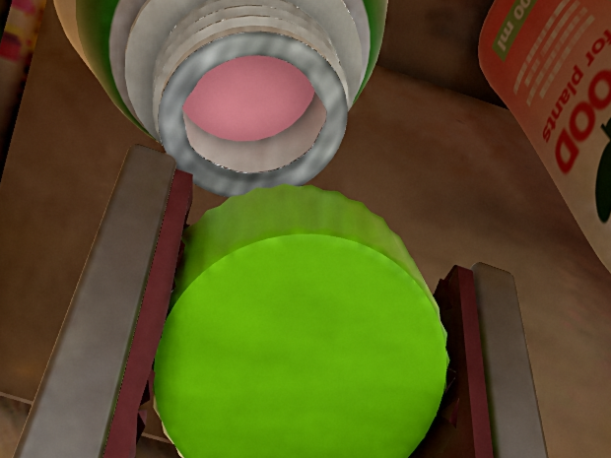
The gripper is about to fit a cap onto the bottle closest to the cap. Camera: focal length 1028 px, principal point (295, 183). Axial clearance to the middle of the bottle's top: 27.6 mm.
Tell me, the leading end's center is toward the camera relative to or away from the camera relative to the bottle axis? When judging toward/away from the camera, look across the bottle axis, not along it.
Away

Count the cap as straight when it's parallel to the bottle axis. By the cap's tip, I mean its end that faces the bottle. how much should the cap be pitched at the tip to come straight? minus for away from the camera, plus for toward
+18°

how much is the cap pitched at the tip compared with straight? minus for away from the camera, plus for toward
-18°

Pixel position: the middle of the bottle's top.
(253, 119)

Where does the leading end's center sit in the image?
(288, 315)

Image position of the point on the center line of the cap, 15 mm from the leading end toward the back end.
(300, 370)

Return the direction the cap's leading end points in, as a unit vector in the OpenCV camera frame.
[-0.09, -0.25, 0.96]

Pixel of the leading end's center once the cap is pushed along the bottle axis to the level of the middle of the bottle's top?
(265, 189)

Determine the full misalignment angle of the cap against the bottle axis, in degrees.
18°
